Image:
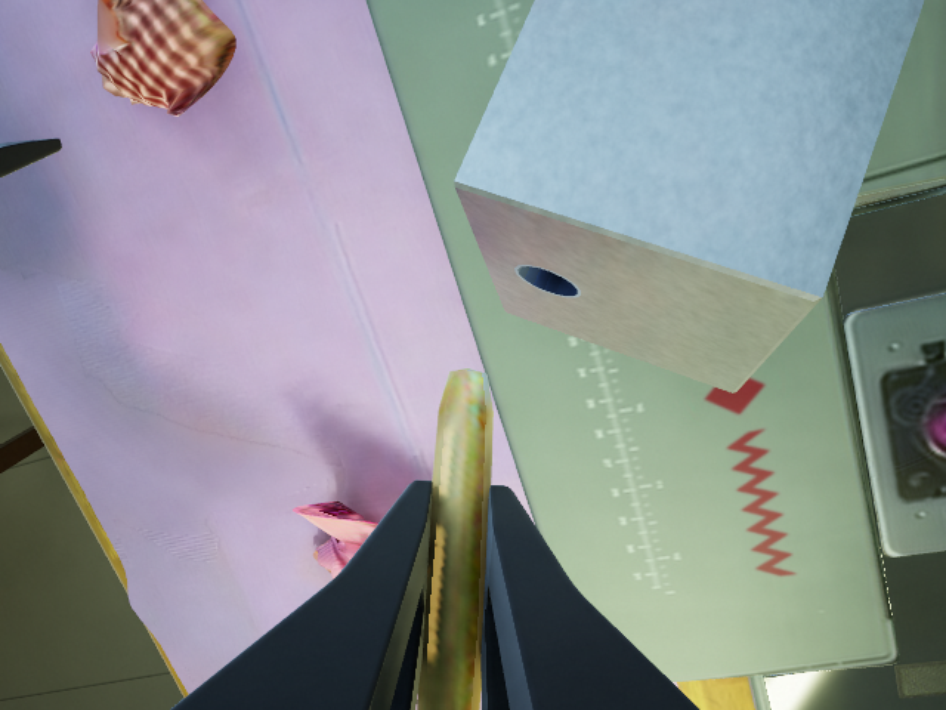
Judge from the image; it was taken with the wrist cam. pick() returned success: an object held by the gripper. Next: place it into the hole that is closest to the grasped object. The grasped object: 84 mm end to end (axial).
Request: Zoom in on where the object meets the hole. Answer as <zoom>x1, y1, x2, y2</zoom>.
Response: <zoom>350, 220, 790, 660</zoom>
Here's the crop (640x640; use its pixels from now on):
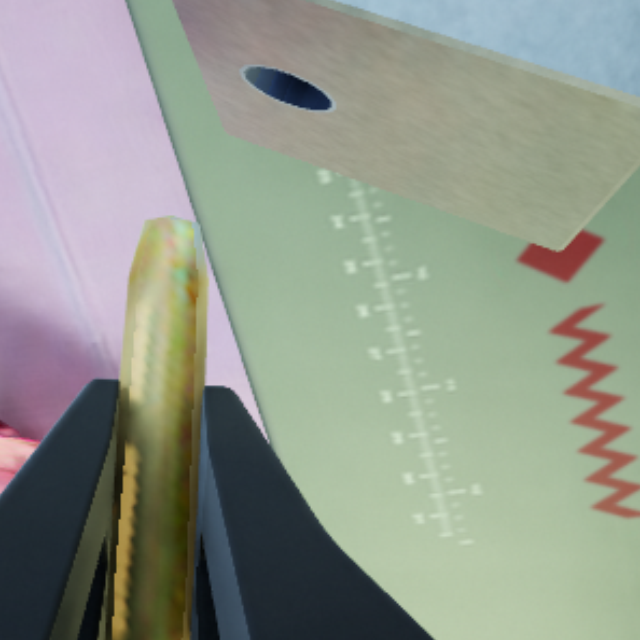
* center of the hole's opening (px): (287, 89)
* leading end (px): (172, 215)
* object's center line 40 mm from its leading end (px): (148, 604)
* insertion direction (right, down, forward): [0.38, -0.91, 0.16]
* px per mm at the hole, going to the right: 9.1
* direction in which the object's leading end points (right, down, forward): [0.06, -0.99, 0.16]
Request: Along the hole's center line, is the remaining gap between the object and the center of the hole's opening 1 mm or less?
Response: no
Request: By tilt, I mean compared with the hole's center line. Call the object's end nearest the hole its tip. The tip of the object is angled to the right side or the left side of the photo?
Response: It is angled to the left side.
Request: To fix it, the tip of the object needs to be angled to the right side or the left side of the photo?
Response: It needs to be angled to the right side.
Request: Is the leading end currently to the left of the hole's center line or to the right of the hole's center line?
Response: left
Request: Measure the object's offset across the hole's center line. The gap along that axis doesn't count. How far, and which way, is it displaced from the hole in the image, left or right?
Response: 6.3 mm left
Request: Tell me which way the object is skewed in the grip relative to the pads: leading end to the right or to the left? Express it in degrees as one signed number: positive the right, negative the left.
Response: 0
